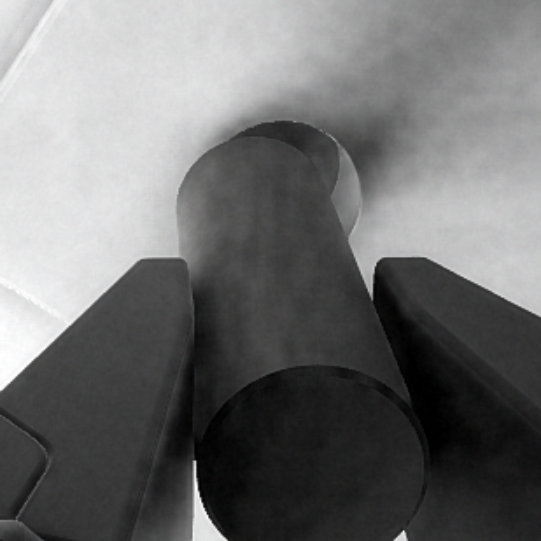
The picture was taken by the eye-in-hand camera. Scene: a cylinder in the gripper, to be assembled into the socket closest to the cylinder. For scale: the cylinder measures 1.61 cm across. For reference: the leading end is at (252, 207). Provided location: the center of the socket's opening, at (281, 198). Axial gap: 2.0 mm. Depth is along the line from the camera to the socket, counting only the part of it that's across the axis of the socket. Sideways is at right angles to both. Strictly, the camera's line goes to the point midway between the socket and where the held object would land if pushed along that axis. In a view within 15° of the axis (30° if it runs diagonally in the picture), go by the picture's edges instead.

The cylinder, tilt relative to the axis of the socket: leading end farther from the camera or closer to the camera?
Closer
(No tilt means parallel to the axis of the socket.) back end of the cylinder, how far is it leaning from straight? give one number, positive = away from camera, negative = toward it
+4.1°
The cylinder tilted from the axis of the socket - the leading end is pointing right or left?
Right
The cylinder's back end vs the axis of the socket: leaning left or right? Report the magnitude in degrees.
1.9 degrees left
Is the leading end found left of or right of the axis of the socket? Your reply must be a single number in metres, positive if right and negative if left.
-0.0032
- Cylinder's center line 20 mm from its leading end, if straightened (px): (273, 273)
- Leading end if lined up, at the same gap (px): (283, 203)
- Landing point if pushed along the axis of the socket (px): (250, 202)
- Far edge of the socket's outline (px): (306, 269)
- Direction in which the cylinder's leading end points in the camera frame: [0.00, -0.26, 0.97]
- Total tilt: 4.6 degrees
